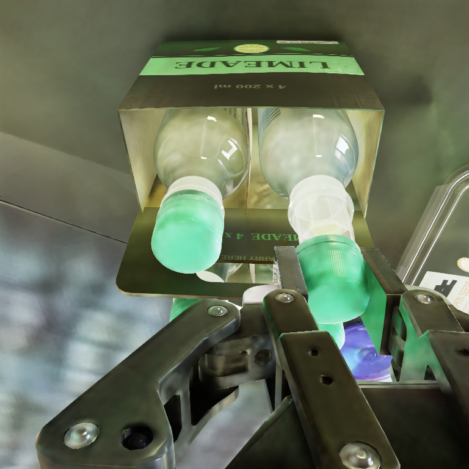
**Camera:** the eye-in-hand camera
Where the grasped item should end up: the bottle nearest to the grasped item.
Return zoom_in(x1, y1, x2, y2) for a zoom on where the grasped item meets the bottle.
zoom_in(250, 210, 380, 340)
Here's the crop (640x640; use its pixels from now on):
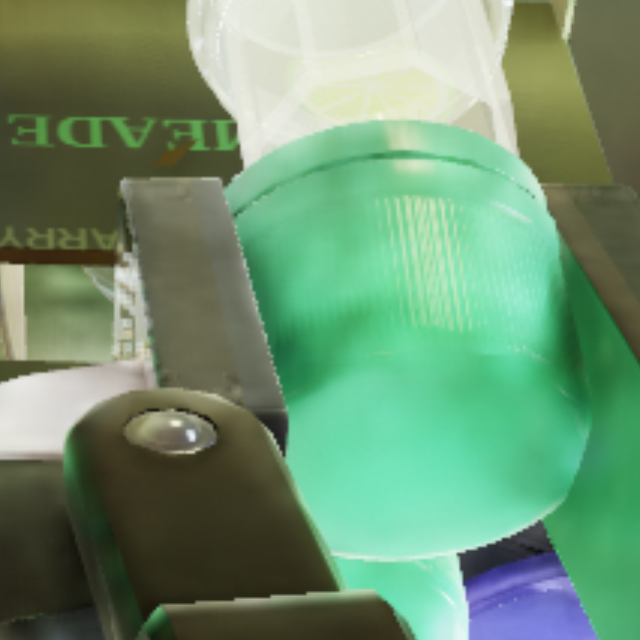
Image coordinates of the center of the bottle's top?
[381, 165]
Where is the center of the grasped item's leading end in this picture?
[373, 234]
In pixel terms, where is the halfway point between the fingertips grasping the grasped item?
[361, 297]
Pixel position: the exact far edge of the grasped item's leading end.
[395, 336]
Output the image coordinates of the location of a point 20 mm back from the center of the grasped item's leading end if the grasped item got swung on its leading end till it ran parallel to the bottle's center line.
[412, 427]
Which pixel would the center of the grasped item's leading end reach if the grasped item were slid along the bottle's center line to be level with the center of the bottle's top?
[369, 216]
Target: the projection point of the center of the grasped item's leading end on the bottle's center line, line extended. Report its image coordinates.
[385, 183]
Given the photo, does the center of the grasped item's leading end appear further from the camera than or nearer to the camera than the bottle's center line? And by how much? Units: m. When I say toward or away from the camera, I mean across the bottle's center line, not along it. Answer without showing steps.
Further, 0.0046 m
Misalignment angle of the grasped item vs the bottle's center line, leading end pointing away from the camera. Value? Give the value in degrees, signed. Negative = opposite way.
-9
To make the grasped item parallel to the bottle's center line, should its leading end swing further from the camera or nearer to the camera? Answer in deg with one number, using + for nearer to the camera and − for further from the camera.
-9
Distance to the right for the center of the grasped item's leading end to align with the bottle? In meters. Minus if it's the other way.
0.0017
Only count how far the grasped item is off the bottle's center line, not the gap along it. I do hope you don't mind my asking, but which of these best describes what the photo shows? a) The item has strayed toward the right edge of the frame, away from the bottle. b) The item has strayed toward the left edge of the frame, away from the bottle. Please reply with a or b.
b
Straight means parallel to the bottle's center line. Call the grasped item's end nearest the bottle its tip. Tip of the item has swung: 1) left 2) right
2
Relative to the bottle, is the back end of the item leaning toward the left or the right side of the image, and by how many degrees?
Toward the left side, 2 degrees
